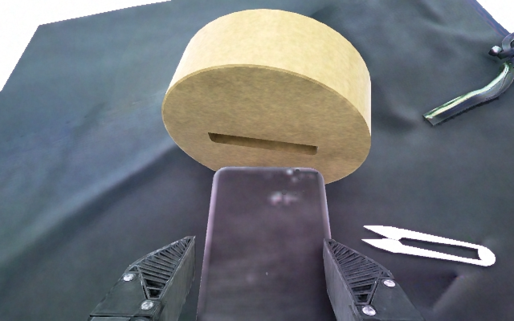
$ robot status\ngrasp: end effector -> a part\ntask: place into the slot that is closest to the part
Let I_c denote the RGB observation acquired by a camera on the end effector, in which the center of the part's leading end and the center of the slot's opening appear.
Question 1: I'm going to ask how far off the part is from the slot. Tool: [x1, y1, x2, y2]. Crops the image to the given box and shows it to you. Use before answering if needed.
[120, 30, 410, 320]
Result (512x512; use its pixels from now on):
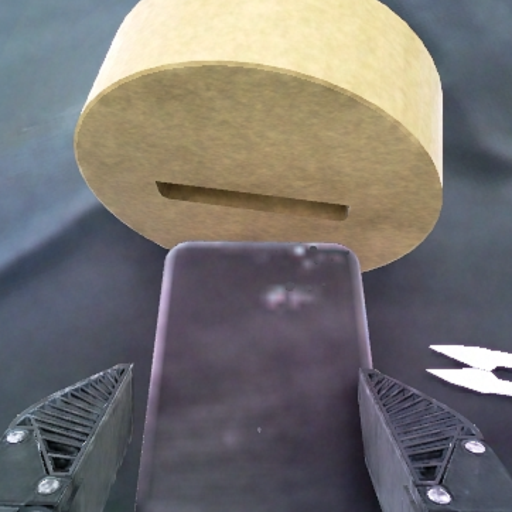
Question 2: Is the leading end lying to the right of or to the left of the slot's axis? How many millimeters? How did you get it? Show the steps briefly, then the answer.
Leading end at [261, 246], slot at [250, 201]
Gap along the axis ≈ 19.1 mm
Pushed straight in, it lands at [269, 207]
Its miss has a component of 19.3 px to the right
Scale that way ≈ 2.29 px/mm
Offset = 19.3 / 2.29 = 8.4 mm
So: Right, 8.4 mm
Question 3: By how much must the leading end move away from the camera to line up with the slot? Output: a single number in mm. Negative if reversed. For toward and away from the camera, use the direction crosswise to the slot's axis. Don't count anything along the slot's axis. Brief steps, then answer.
Leading end at [261, 246], slot at [250, 201]
Gap along the axis ≈ 19.1 mm
Pushed straight in, it lands at [269, 207]
Its miss has a component of 2.5 px further from the camera
Scale that way ≈ 1.21 px/mm
Offset = 2.5 / 1.21 = 2.1 mm
So: -2.1
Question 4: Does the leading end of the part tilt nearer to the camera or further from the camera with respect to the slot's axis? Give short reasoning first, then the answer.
If it were straight, the part would be seen about 63° from end-on
It's seen about 58° from end-on
Its rear end leans 63 - 58 = 5° nearer to the camera, so its leading end points further from the camera
So: Further
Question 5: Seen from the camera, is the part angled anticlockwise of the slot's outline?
No
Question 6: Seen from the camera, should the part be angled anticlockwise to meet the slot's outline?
Yes
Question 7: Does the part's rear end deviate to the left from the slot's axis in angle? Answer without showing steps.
No
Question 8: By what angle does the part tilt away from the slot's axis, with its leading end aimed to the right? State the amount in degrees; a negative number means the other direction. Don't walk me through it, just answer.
-9
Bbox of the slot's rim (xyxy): [155, 180, 350, 222]
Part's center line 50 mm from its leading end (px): [261, 361]
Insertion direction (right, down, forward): [0.19, -0.86, 0.48]
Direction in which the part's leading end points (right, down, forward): [0.02, -0.83, 0.56]
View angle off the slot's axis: 58°
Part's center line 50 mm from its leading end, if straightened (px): [239, 362]
